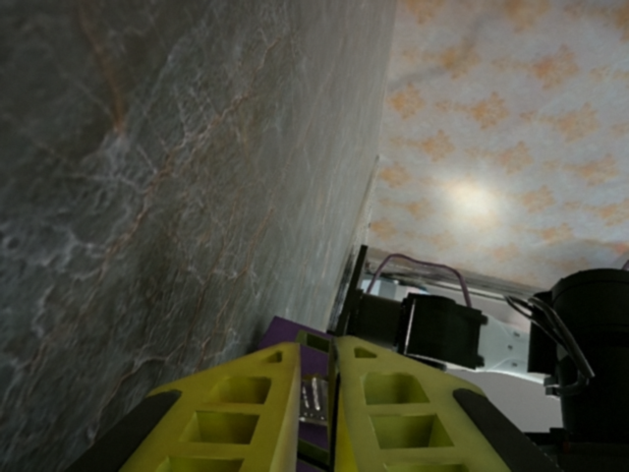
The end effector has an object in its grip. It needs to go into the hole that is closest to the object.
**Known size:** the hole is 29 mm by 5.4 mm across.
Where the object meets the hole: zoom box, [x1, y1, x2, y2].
[190, 252, 410, 472]
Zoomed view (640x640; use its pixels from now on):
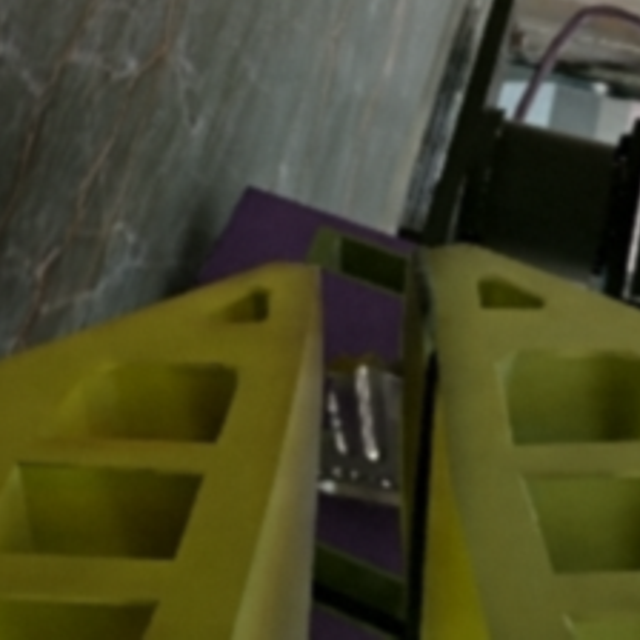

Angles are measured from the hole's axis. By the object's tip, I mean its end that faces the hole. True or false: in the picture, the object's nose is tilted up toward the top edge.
True

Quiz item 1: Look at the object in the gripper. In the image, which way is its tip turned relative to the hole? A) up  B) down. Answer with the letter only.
A

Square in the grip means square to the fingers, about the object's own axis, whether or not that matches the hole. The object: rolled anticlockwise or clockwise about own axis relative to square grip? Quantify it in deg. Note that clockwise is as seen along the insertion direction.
10° clockwise

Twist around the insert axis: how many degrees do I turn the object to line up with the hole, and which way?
12°, clockwise

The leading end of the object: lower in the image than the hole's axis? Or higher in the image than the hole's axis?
Higher

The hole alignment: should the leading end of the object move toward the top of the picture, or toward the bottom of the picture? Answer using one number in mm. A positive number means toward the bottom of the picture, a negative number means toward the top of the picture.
7.7
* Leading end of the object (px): [379, 499]
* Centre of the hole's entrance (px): [314, 571]
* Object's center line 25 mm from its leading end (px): [375, 443]
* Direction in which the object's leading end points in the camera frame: [0.03, 0.64, 0.77]
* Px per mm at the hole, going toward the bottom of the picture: 9.4
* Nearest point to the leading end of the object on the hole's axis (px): [314, 569]
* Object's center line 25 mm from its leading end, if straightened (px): [377, 428]
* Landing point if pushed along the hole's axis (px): [379, 502]
